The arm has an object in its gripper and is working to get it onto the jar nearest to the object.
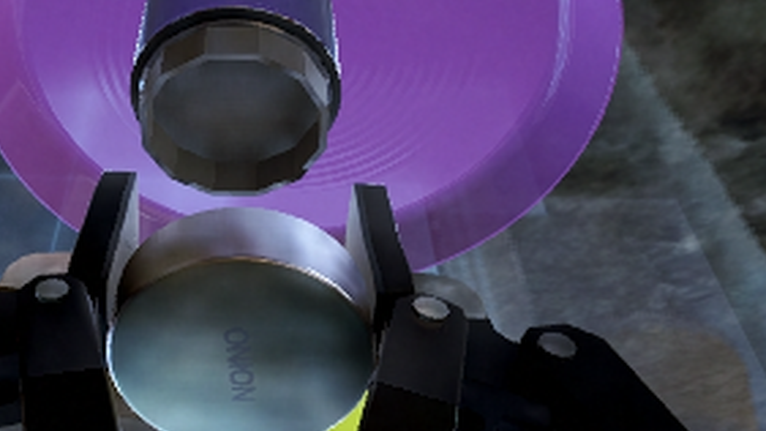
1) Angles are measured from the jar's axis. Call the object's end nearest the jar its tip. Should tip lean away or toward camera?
toward

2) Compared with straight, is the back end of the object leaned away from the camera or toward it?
Toward the camera

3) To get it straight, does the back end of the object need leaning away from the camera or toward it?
Away from the camera

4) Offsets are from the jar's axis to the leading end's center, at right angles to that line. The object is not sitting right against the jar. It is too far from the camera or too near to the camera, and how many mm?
Too far from the camera, by 11.5 mm.

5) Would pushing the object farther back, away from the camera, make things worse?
Yes

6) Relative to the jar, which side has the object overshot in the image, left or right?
Right

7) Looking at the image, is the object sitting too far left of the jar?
No

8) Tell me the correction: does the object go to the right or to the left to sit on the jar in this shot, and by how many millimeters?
To the left, 2.7 millimeters
